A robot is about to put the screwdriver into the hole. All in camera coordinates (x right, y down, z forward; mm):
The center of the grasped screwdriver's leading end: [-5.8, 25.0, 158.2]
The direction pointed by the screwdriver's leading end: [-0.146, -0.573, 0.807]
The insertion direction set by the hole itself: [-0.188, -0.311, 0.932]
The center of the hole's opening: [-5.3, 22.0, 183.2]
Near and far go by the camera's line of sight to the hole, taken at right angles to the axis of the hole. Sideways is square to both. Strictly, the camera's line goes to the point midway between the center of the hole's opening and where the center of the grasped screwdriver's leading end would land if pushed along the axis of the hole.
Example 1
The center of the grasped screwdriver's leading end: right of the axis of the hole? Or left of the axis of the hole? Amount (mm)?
Left, 3.5 mm
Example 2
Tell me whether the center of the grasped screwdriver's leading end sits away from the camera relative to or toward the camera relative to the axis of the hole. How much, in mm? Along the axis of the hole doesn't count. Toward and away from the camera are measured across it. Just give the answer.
Toward, 6.4 mm
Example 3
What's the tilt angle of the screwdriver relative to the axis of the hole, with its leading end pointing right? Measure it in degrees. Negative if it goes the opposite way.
6.7
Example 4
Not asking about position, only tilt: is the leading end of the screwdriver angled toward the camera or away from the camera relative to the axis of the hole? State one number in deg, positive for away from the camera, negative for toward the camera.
-15.5
